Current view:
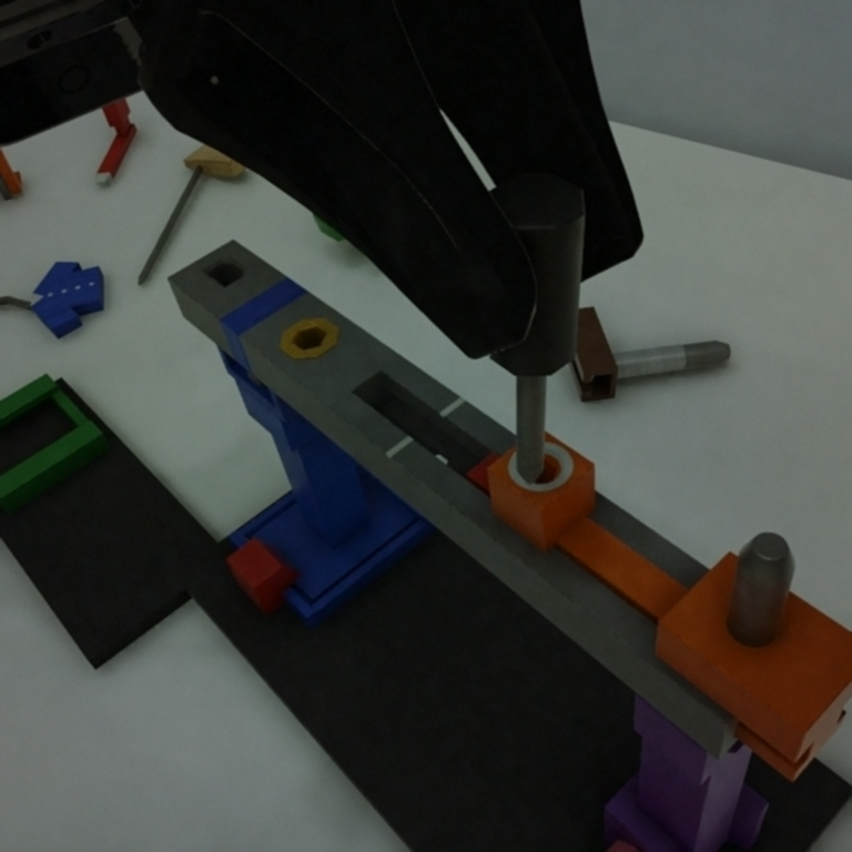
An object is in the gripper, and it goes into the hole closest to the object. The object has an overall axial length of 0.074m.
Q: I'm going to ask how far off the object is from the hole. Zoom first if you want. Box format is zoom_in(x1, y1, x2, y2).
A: zoom_in(390, 350, 630, 590)
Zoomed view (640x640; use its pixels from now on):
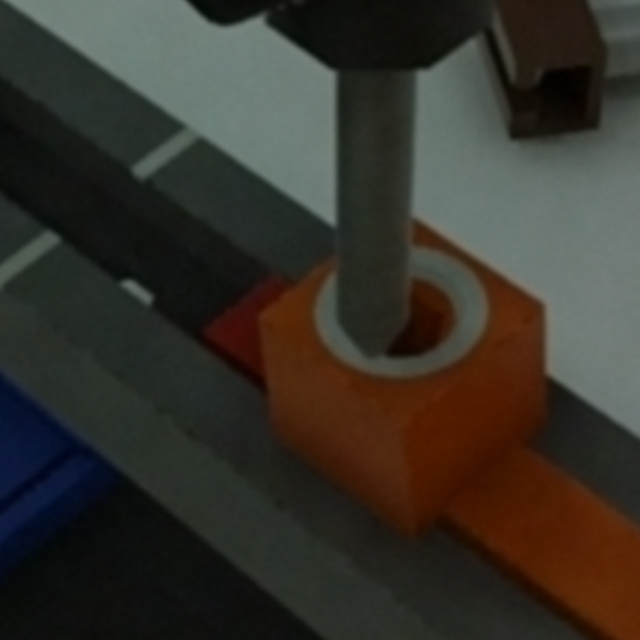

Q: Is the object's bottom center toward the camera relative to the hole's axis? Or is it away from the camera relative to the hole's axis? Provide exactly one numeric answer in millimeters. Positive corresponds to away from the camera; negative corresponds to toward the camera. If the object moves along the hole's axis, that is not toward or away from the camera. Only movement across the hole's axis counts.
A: -10

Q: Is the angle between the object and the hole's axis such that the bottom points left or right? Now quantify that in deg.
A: 4° left

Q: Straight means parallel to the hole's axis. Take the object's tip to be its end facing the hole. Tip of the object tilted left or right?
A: Left
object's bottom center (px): (371, 350)
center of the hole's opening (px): (400, 309)
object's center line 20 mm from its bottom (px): (374, 189)
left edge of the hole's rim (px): (342, 313)
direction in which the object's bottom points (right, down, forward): [0.07, 0.67, 0.74]
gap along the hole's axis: 7 mm
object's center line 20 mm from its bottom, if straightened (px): (357, 187)
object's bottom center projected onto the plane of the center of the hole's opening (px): (375, 398)
